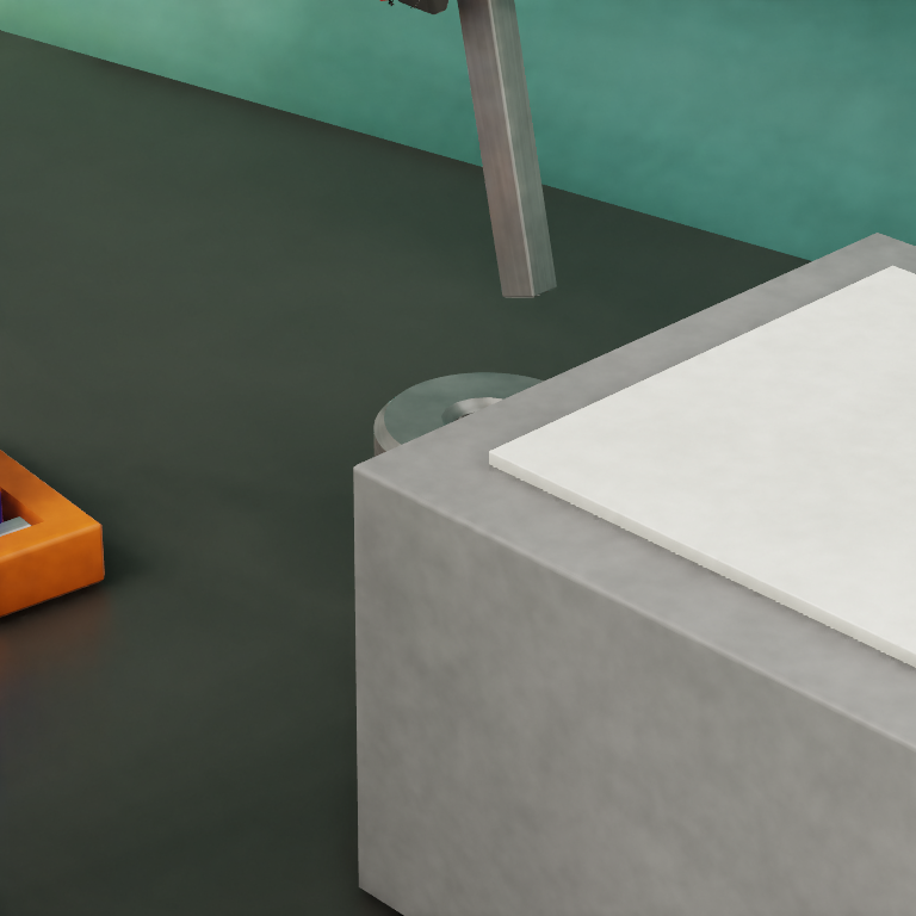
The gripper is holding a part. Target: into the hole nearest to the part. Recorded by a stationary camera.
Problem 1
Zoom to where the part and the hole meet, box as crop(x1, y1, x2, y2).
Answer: crop(310, 70, 720, 480)
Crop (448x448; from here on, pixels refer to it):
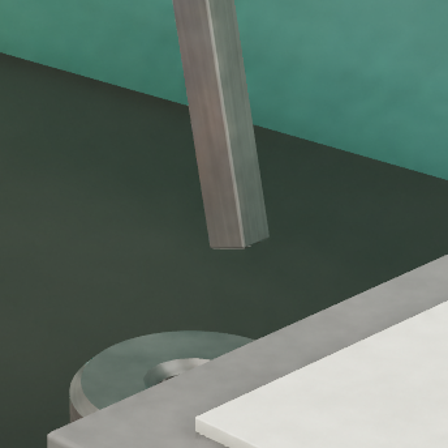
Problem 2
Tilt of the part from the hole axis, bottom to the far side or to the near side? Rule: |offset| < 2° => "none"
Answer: Near side
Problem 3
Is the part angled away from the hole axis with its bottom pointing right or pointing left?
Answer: Right
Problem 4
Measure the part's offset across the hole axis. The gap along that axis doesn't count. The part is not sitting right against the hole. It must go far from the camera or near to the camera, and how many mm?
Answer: Near to the camera, by 1.5 mm.
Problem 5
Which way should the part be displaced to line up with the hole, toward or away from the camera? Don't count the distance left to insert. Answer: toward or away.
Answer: toward
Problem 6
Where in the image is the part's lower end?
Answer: (240, 244)
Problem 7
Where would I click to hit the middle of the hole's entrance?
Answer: (193, 380)
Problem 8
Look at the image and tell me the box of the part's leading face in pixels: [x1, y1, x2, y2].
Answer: [208, 238, 271, 249]
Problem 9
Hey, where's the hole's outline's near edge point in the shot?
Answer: (192, 402)
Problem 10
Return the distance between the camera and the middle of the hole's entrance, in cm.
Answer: 56.1 cm
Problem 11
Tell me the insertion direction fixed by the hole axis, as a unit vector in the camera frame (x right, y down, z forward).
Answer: [-0.01, 0.88, 0.47]
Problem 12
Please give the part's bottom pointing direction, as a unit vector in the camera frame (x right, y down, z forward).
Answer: [0.15, 0.96, 0.25]
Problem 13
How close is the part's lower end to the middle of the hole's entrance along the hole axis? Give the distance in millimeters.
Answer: 26.1 mm
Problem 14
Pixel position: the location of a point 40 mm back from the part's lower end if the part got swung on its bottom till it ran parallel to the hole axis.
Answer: (244, 27)
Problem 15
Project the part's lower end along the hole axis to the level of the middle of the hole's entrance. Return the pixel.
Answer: (237, 377)
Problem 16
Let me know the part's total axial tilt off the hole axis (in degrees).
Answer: 16°
